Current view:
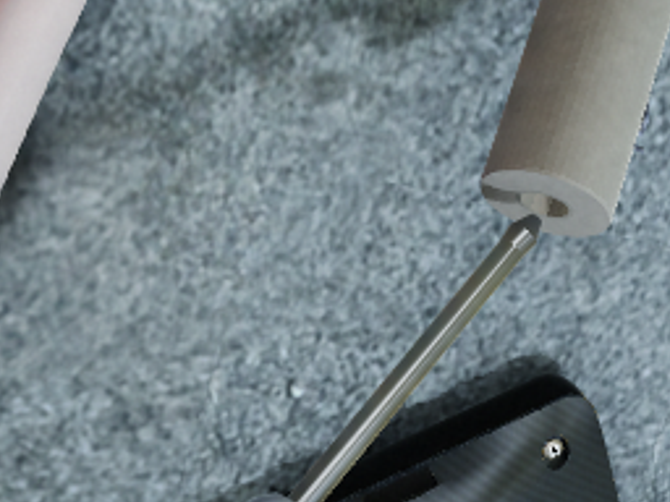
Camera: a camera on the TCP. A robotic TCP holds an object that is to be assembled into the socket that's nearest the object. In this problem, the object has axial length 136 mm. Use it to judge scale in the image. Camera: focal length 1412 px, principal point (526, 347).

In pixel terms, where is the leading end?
(535, 218)
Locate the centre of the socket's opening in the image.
(544, 204)
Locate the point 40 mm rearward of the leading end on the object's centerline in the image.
(356, 445)
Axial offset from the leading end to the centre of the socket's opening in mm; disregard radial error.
2.4 mm
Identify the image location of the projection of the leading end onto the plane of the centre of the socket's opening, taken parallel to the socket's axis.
(540, 202)
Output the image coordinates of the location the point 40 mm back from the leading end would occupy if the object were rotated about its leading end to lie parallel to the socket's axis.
(448, 494)
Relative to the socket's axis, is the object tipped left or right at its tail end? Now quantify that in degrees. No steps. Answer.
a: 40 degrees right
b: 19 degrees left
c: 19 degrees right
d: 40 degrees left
b
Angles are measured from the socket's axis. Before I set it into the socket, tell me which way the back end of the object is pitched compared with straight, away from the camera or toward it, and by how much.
Toward the camera by 2°
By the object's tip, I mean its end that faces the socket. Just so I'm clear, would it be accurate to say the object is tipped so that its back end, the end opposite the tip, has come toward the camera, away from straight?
Yes
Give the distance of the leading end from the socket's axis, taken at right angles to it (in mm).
0.7 mm
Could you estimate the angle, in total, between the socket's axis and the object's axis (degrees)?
19 degrees
